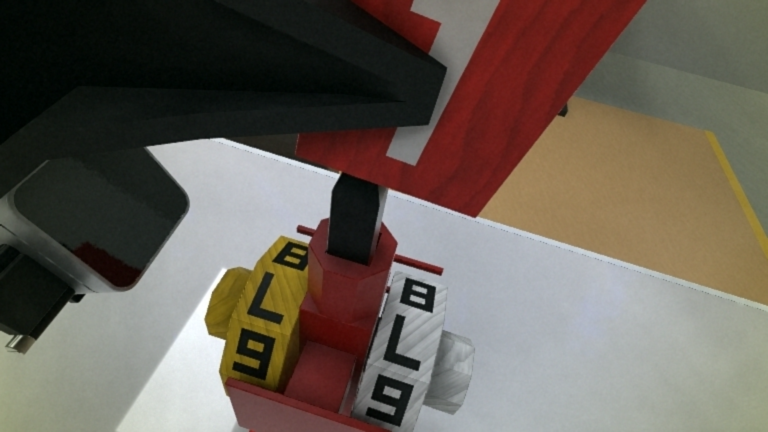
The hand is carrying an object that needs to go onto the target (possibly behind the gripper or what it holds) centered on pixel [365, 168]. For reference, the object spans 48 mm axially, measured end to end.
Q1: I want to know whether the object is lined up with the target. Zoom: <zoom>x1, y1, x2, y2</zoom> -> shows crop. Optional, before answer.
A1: <zoom>270, 0, 580, 310</zoom>
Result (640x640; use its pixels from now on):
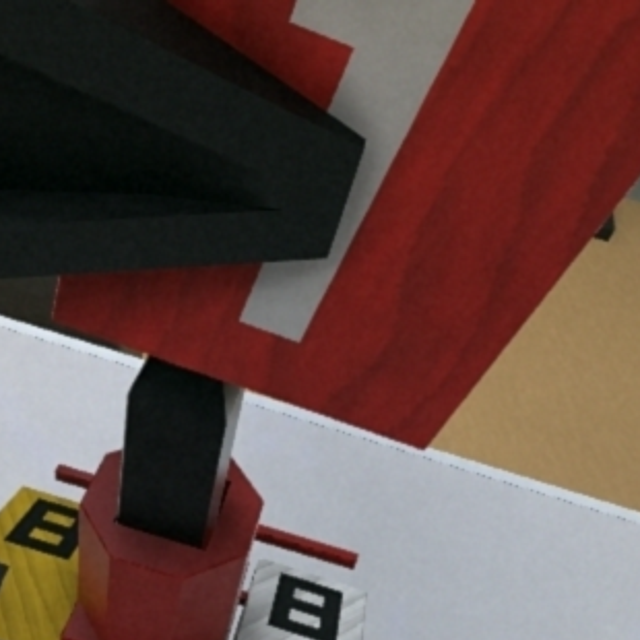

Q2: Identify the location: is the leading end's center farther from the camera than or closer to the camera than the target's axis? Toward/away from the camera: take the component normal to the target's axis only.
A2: closer

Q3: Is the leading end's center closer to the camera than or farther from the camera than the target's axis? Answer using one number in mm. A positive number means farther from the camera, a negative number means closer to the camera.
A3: -2.4

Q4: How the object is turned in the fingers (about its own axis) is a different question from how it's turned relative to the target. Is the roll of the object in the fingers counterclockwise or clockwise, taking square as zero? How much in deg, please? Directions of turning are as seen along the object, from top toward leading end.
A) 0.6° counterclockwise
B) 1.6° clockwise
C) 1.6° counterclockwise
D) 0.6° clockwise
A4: C

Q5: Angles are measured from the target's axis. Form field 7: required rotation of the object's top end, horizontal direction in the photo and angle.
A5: Left, 9.0°

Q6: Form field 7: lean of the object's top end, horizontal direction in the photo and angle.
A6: Right, 9.0°

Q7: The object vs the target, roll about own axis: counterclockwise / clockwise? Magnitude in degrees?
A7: counterclockwise, 10.4°

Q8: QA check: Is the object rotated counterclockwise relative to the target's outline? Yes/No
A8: Yes

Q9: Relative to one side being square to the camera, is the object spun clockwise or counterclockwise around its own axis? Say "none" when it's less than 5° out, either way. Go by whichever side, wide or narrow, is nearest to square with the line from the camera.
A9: counterclockwise

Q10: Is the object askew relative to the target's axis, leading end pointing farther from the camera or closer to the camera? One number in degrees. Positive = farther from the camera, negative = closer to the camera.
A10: 4.4

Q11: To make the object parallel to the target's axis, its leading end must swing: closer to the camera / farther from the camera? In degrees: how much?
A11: closer, 4.4°

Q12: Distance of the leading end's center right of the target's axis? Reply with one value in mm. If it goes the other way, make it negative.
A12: 6.3

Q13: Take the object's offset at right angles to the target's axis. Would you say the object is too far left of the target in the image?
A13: No
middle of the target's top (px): (196, 346)
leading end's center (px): (257, 327)
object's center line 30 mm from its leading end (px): (371, 72)
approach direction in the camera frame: [-0.15, 0.68, 0.72]
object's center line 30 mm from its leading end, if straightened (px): (317, 45)
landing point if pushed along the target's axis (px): (247, 370)
